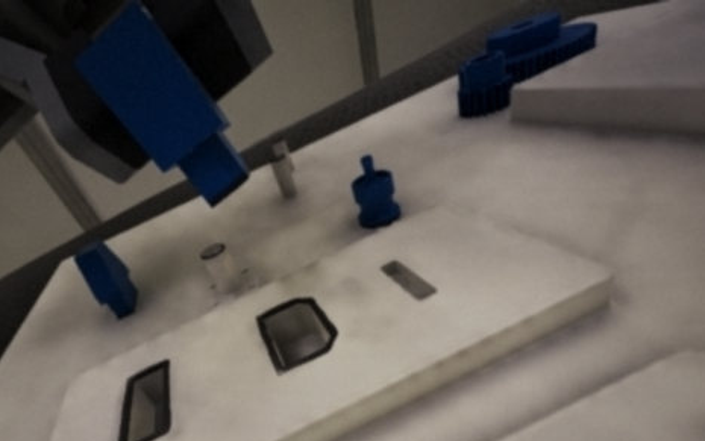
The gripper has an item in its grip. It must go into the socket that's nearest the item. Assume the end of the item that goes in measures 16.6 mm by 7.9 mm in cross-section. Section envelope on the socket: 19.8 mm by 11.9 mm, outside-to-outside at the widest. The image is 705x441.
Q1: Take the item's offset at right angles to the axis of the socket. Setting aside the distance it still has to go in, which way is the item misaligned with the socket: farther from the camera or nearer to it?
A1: Farther

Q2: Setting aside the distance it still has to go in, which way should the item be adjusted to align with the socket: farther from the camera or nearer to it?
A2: Nearer

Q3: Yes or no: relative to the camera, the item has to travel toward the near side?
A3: Yes

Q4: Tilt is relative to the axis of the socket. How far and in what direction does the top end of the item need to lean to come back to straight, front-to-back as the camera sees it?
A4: 10° toward the camera

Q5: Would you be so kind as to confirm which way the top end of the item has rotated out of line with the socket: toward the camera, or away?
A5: Away

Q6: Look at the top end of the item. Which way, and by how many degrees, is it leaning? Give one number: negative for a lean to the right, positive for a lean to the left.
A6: +14°

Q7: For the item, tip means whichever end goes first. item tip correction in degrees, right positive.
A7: -14
